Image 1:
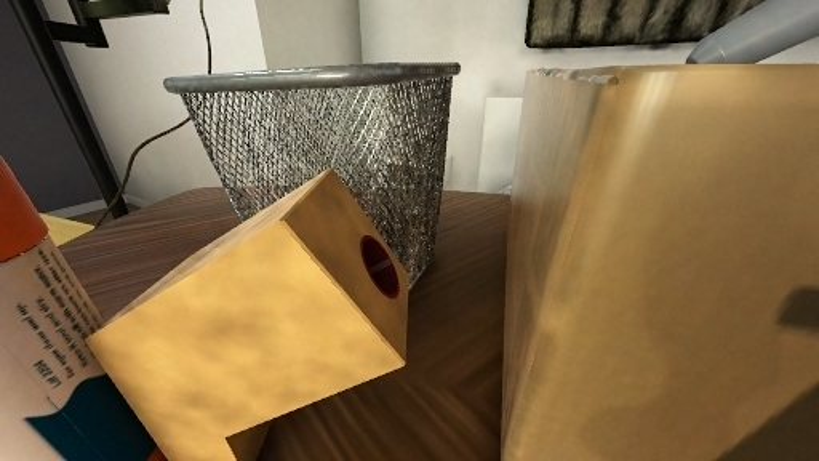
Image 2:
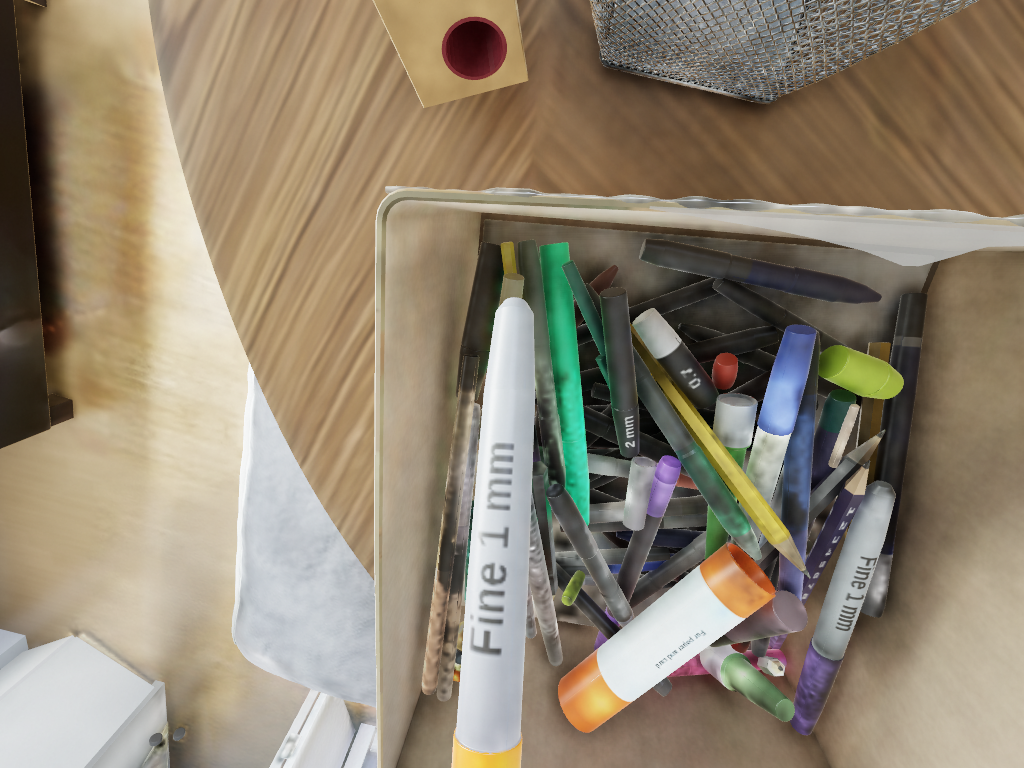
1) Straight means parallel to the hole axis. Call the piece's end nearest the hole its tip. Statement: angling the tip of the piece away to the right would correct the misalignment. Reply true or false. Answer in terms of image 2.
false
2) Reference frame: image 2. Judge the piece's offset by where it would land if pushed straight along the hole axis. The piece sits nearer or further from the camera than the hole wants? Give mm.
Nearer, 6.8 mm.
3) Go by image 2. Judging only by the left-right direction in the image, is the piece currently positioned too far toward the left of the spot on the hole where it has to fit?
No
